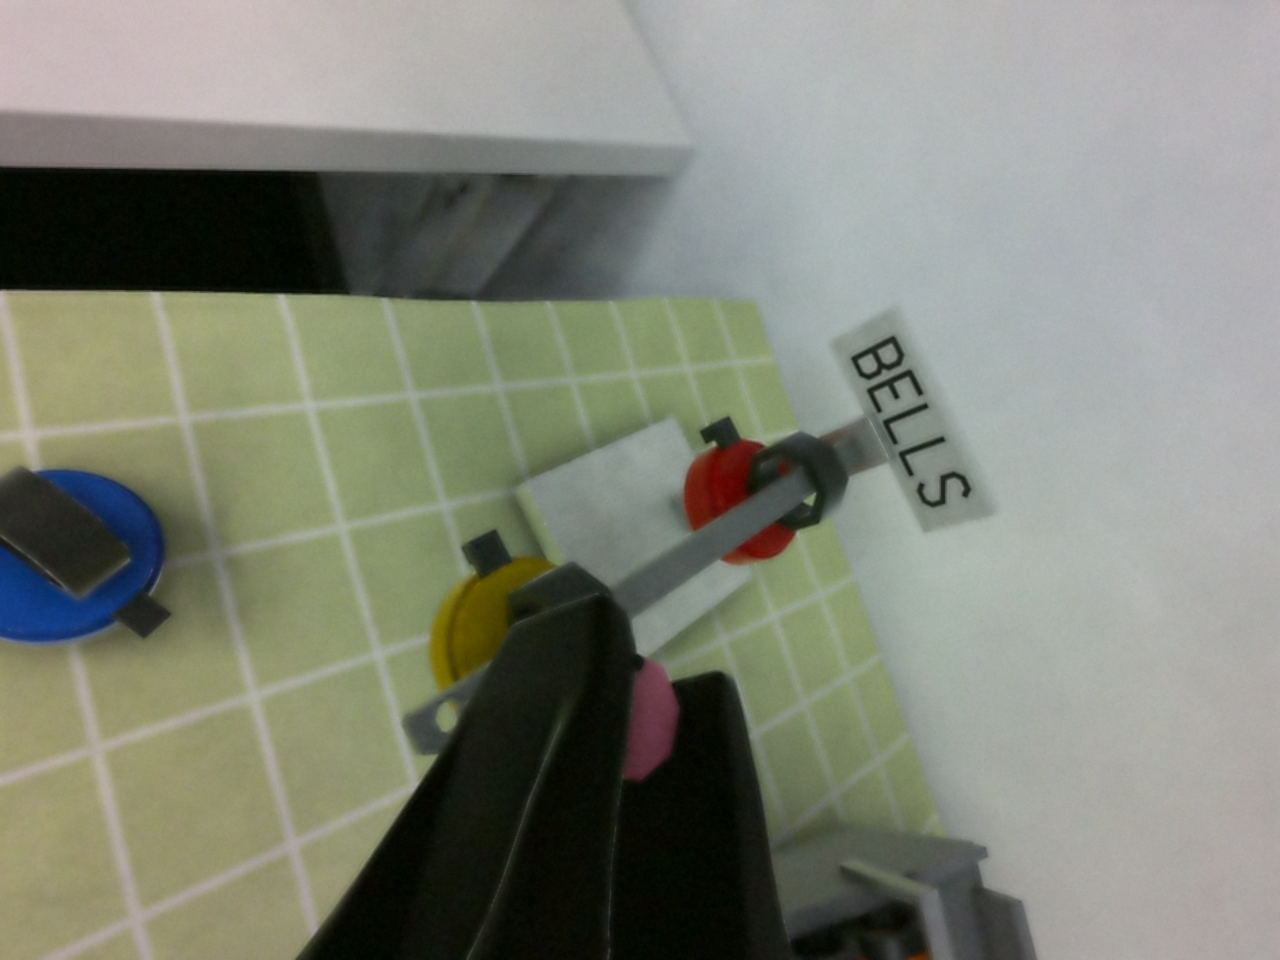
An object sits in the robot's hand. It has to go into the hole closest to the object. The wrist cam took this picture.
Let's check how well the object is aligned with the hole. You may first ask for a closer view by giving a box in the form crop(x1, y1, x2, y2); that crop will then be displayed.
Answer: crop(360, 640, 500, 780)
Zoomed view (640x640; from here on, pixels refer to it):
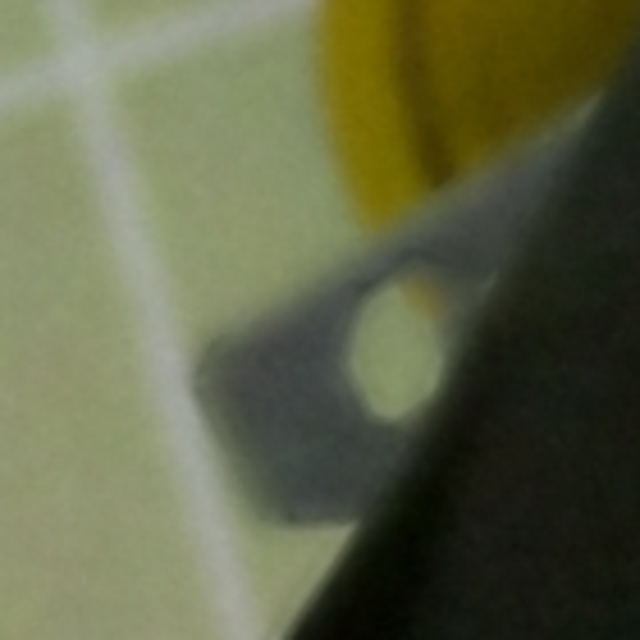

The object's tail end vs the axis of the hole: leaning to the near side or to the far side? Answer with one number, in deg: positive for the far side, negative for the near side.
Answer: 7

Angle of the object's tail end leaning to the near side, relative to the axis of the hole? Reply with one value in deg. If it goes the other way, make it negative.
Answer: -7

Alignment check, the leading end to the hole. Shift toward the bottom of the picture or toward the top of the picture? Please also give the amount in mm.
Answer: Down, 0.6 mm

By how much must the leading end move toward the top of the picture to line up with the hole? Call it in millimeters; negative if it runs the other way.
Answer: -0.6

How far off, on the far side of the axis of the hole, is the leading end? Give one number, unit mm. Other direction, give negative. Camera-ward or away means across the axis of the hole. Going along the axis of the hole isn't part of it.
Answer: -3.5

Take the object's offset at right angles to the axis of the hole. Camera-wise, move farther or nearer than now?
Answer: Farther

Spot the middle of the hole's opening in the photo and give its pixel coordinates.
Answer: [428, 347]

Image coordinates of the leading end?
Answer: [457, 330]

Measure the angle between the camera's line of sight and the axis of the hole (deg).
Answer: 20 degrees

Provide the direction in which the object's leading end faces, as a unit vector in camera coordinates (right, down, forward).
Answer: [-0.67, 0.24, 0.70]

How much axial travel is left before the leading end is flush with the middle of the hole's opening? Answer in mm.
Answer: 12.6 mm

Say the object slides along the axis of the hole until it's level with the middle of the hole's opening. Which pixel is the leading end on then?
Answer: [348, 335]

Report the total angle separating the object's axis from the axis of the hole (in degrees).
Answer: 7 degrees
